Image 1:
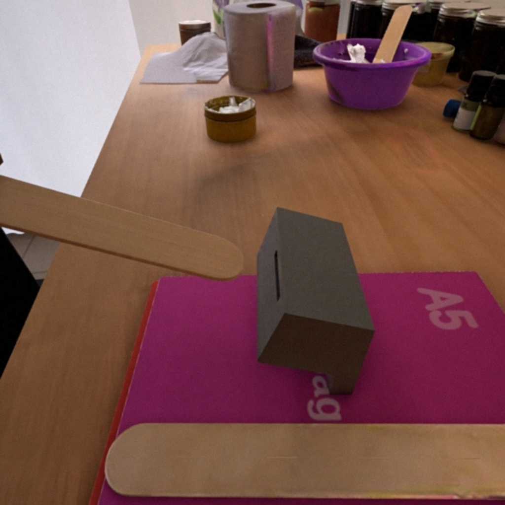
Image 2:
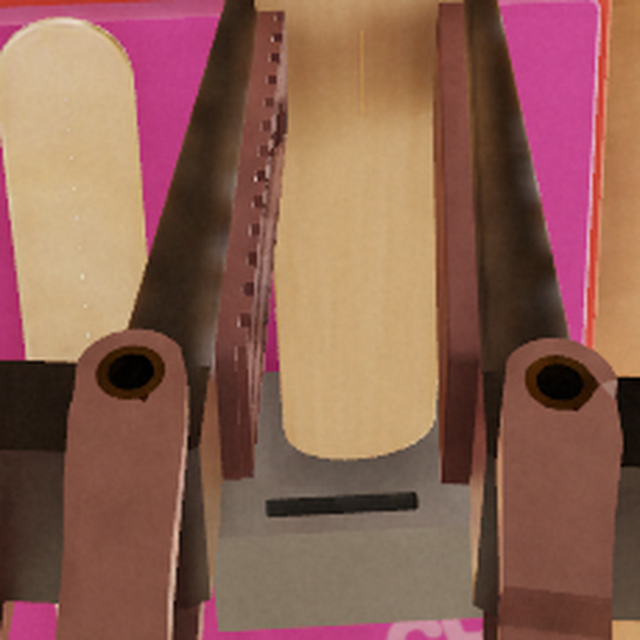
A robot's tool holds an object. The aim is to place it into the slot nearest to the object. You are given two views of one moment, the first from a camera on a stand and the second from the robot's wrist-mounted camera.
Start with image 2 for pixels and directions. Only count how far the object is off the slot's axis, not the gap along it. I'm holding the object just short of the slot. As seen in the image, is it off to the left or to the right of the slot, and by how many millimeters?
To the right, 3 mm

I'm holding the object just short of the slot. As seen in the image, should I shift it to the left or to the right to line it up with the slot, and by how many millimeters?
To the left, 3 mm

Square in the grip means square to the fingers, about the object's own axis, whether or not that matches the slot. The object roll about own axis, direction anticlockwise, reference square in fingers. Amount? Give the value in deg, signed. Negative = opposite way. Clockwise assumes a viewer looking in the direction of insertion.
8

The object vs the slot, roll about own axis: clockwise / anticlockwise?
anticlockwise

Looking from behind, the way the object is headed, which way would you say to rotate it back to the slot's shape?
Clockwise.

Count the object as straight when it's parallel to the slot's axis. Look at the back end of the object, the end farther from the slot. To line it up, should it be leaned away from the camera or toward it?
Away

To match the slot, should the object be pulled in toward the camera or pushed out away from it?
Pulled in

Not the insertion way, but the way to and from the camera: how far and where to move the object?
2 mm closer to the camera

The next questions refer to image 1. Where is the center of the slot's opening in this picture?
(277, 274)

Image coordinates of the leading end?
(244, 264)

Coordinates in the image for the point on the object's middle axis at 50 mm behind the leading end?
(122, 231)

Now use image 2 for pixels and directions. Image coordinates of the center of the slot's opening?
(341, 504)

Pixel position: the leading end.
(358, 455)

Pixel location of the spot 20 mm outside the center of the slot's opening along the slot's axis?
(341, 445)

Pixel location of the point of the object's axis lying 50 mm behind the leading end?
(362, 303)

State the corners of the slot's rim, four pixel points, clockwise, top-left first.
(265, 499), (417, 491), (419, 510), (265, 517)

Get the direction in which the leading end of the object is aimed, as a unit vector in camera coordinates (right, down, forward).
[0.00, 0.69, 0.72]

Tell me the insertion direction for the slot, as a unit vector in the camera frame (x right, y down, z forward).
[0.01, 0.75, 0.67]

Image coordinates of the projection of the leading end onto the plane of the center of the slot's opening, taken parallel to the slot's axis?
(358, 496)

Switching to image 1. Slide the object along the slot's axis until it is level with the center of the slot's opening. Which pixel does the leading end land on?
(275, 271)
